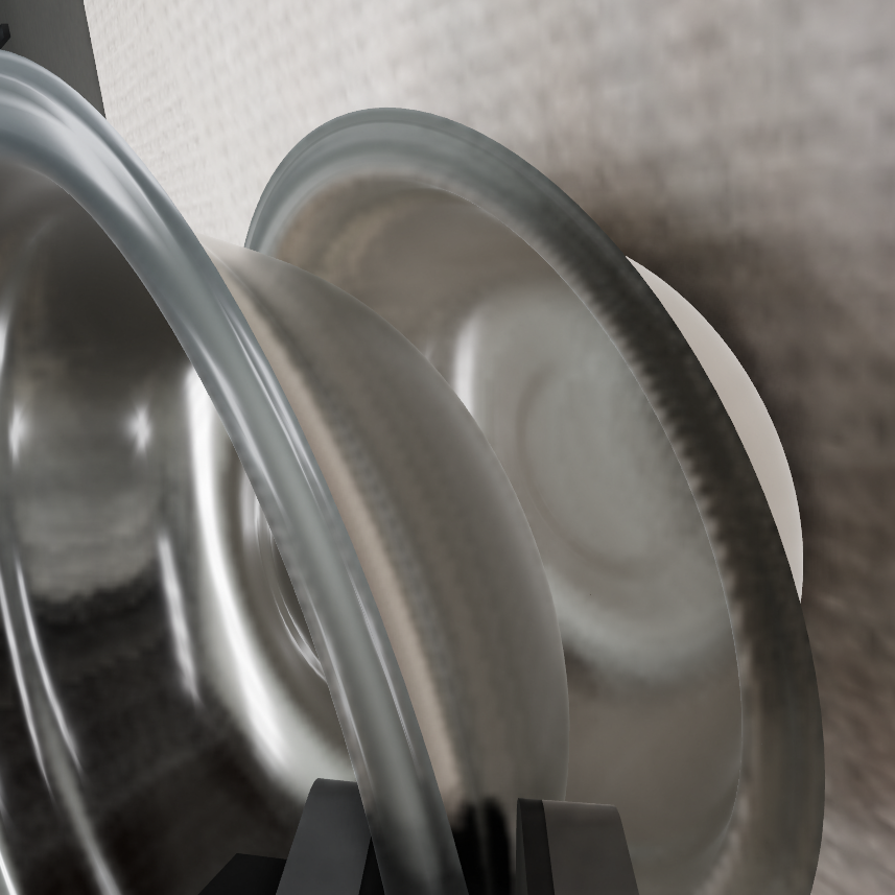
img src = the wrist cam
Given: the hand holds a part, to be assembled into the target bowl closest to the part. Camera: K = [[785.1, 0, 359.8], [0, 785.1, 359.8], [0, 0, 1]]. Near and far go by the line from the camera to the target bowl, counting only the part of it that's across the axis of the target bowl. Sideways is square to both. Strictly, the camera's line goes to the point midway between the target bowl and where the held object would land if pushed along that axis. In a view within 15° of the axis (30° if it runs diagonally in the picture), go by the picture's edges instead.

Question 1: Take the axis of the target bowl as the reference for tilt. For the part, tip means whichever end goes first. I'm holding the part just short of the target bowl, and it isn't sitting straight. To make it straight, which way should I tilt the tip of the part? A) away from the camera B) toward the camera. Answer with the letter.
B
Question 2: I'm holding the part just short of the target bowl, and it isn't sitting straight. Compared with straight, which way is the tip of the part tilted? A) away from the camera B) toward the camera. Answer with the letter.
A
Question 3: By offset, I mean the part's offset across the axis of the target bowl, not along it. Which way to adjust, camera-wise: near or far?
Far.
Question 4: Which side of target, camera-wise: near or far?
Near.
